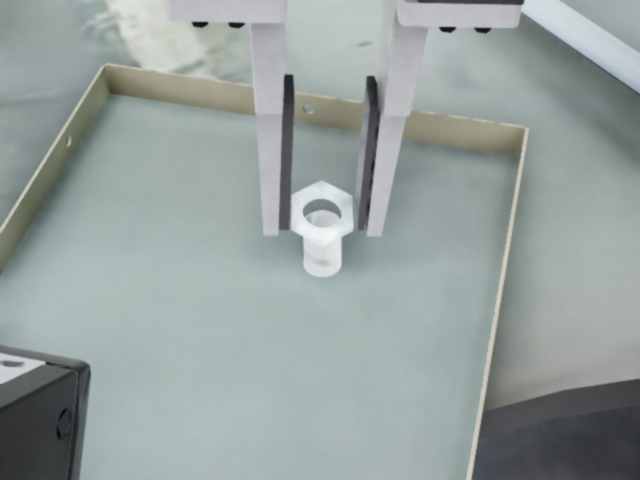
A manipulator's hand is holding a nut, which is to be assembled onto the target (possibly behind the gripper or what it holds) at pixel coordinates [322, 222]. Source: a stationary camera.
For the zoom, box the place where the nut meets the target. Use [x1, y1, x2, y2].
[270, 170, 370, 270]
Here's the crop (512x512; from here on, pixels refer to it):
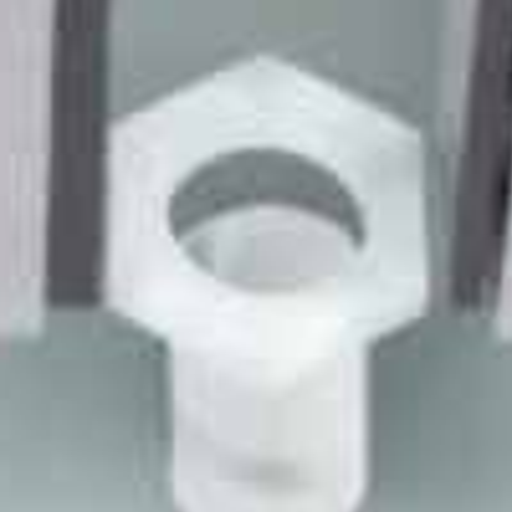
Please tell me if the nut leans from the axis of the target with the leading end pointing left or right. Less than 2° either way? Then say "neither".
left
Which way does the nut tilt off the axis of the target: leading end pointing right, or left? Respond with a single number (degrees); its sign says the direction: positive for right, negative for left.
-5
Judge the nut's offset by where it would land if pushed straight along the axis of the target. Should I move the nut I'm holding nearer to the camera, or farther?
I should move it farther.
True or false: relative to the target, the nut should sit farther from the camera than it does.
True
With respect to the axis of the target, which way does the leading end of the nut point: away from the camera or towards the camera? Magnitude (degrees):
away, 15°
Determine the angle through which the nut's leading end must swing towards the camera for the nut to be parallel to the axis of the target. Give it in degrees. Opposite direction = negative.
+15
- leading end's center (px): [264, 236]
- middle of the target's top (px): [266, 267]
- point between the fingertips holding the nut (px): [265, 239]
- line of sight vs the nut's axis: 29°
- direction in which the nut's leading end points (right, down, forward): [-0.07, 0.46, 0.88]
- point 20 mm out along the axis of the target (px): [263, 5]
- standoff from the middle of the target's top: 3.2 mm
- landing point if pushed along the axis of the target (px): [264, 276]
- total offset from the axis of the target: 0.6 mm
